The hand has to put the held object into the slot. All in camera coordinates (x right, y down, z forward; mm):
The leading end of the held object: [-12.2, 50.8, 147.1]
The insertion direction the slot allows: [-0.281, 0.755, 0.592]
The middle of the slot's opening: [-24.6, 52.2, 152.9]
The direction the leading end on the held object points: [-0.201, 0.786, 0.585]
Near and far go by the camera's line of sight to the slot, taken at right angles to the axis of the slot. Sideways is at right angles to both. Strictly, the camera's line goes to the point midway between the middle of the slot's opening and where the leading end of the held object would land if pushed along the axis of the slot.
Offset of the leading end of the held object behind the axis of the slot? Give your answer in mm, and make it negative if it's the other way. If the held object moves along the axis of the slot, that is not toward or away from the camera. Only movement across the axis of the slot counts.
-1.3
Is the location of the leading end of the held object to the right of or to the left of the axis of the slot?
right
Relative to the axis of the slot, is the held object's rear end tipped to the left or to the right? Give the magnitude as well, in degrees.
5 degrees left
